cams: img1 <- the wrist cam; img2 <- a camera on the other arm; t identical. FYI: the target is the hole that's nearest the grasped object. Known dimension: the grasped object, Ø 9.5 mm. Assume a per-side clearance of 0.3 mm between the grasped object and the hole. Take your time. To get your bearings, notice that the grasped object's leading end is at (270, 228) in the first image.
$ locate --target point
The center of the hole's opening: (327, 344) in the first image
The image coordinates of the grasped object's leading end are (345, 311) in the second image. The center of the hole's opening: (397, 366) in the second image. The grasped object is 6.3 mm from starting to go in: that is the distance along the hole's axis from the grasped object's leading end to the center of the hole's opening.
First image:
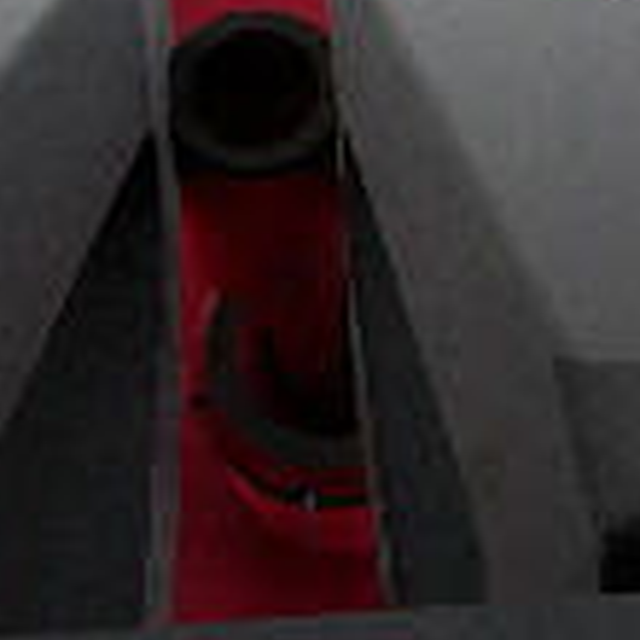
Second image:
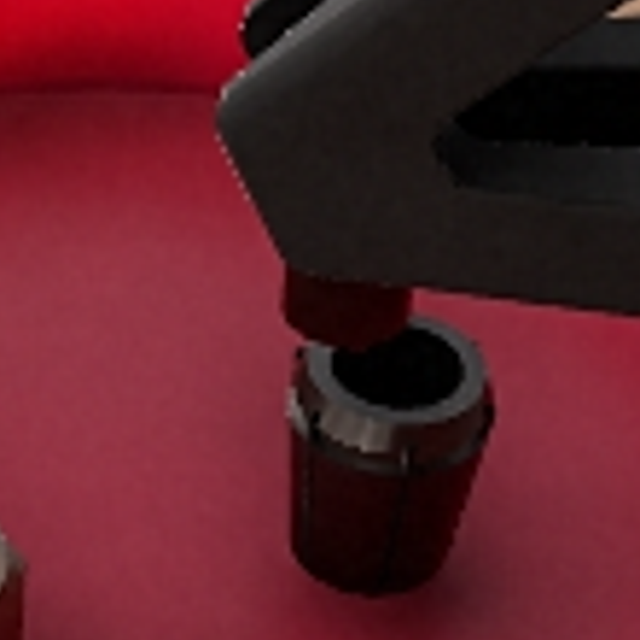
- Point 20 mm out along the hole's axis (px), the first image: (312, 194)
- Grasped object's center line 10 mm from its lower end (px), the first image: (259, 137)
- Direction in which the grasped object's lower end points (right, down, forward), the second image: [0.06, 0.68, 0.73]
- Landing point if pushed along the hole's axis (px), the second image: (335, 378)
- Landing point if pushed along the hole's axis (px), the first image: (277, 273)

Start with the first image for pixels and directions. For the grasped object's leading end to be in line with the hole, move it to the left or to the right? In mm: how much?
2 mm right

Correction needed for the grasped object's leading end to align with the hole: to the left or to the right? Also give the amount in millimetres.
2 mm right

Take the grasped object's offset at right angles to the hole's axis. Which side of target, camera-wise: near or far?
Far.

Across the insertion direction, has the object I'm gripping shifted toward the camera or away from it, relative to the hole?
It has shifted away from the camera.

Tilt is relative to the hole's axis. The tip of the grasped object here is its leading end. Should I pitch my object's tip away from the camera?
Yes.

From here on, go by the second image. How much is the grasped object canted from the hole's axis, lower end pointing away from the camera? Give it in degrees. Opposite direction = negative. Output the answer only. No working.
0
